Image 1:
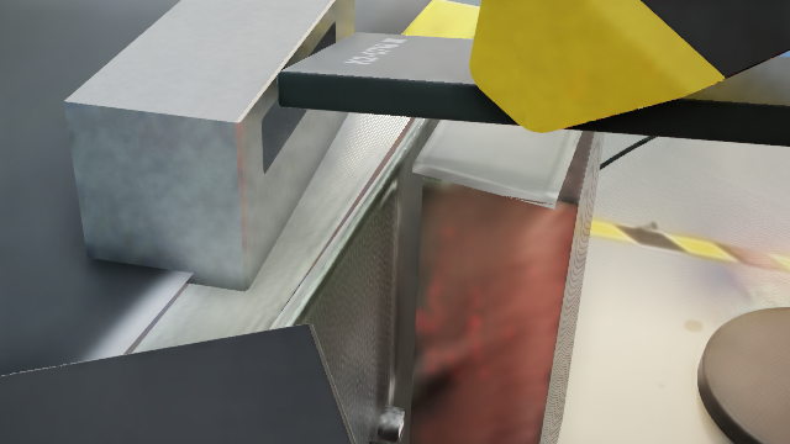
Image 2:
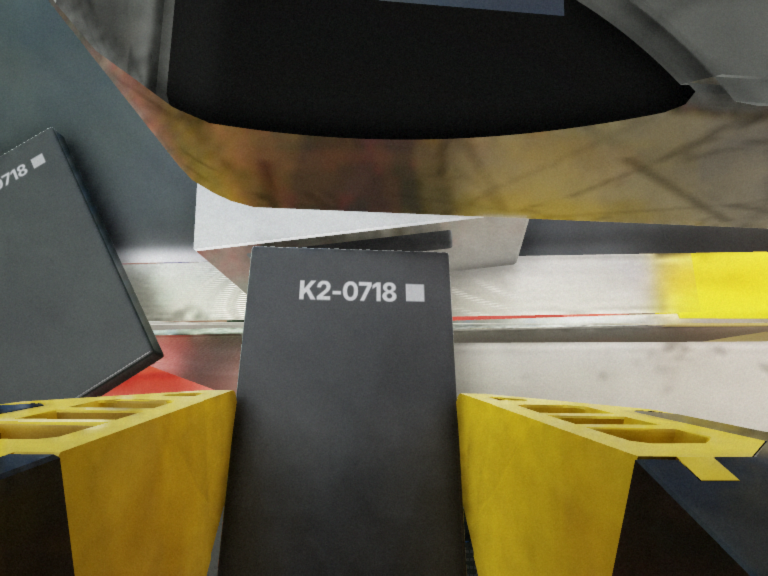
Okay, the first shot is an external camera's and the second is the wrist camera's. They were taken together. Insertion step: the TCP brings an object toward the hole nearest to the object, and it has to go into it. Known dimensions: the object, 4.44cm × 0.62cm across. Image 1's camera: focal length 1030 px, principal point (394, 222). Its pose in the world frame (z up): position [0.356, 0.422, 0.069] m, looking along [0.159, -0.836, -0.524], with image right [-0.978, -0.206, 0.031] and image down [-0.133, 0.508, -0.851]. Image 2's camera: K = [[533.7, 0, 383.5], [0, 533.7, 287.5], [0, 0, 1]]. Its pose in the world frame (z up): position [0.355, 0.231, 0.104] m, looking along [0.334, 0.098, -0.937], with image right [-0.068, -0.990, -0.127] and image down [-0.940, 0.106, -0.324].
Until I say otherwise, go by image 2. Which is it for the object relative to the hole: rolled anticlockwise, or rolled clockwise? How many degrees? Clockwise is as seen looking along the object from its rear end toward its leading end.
11.6° clockwise

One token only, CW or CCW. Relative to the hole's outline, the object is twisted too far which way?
CW

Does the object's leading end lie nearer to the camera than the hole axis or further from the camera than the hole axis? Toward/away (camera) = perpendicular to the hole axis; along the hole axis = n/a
nearer

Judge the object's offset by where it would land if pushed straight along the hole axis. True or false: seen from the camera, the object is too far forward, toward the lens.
True

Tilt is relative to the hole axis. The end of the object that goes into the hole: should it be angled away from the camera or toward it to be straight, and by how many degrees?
Toward the camera, 3.6°

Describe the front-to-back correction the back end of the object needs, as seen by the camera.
Leaning away from the camera

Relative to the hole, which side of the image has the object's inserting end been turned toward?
Right

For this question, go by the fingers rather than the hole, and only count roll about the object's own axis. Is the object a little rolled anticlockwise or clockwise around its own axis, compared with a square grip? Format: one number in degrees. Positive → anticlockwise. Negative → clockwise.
0.6
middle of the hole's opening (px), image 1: (302, 90)
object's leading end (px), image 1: (320, 65)
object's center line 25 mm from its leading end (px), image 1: (451, 74)
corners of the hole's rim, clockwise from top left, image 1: (335, 19), (335, 67), (263, 175), (261, 120)
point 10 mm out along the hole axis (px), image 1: (354, 96)
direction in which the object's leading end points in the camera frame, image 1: [-0.96, -0.10, 0.24]
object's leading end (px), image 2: (351, 254)
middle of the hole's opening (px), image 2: (350, 250)
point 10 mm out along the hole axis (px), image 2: (352, 289)
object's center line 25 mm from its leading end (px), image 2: (348, 359)
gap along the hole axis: 3.1 mm
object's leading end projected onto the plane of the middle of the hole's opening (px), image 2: (350, 241)
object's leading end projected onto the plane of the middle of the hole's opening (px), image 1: (303, 64)
